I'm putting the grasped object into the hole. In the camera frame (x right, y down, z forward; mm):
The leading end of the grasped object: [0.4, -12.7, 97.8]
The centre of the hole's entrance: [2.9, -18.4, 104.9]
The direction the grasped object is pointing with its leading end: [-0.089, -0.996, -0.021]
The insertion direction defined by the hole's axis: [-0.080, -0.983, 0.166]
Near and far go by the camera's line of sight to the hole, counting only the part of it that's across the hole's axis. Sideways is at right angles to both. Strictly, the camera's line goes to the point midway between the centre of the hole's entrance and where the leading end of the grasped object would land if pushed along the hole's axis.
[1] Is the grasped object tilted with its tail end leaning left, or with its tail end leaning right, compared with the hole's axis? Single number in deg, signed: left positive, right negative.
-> 0

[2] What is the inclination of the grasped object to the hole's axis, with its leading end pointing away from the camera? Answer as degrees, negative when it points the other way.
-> -11

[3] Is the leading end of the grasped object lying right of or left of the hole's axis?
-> Left

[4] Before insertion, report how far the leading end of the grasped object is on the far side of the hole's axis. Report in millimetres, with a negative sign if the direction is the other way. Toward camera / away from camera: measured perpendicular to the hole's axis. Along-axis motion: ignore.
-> -6.2
